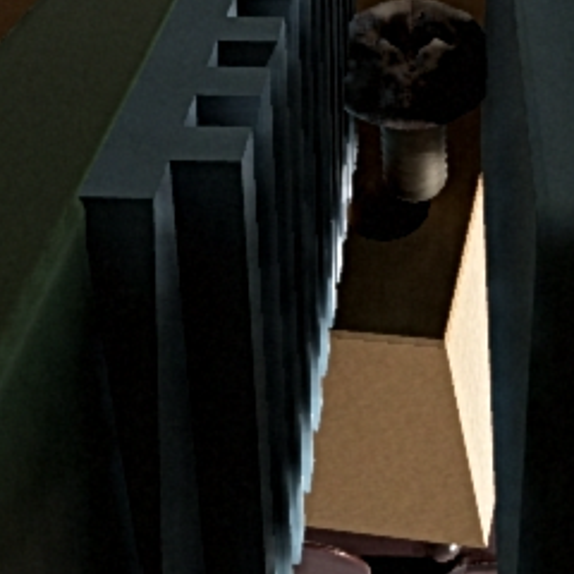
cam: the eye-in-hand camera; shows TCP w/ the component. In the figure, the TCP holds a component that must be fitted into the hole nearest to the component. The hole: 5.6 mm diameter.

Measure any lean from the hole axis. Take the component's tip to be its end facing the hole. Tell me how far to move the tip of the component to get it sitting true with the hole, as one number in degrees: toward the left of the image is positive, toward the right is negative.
-6°
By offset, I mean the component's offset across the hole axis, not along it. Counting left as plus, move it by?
2 mm
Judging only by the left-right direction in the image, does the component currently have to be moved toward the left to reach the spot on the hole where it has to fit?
Yes
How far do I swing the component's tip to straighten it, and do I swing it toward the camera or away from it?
2°, toward the camera
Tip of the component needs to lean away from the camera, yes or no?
No
